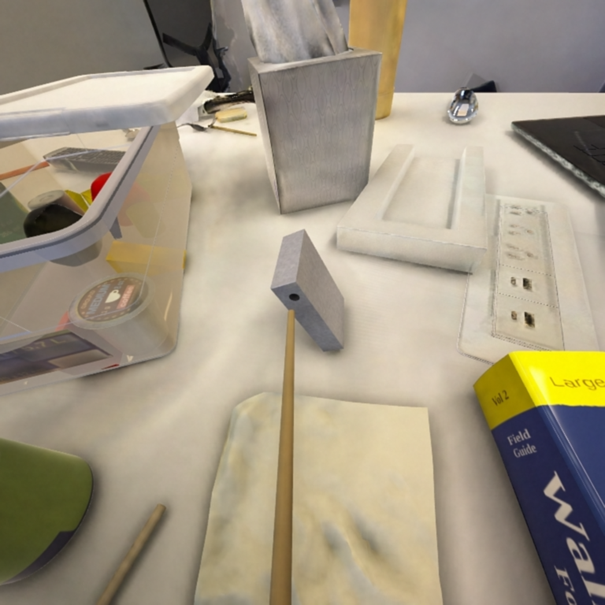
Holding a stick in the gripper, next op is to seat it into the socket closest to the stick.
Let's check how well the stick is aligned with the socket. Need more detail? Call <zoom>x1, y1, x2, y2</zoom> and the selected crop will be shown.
<zoom>250, 270, 350, 370</zoom>
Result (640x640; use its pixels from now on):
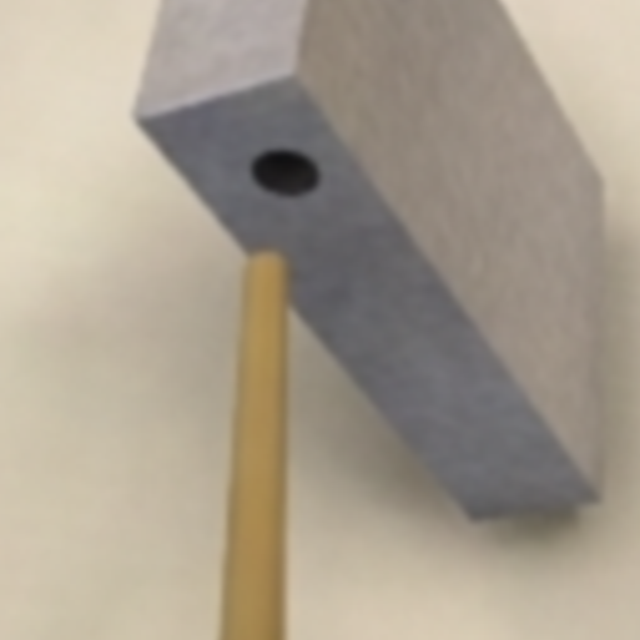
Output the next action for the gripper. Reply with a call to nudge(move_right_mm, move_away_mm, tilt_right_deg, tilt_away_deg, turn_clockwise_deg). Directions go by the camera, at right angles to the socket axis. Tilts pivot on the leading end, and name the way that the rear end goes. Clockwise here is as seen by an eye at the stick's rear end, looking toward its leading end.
nudge(0.3, -3.3, -5, 10, 0)
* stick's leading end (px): (266, 267)
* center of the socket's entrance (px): (285, 173)
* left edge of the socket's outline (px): (250, 167)
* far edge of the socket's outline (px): (281, 195)
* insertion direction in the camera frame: [0.10, -0.77, 0.63]
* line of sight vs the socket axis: 49.7°
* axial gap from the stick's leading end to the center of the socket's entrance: 0.8 cm
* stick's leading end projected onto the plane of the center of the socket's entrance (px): (277, 197)
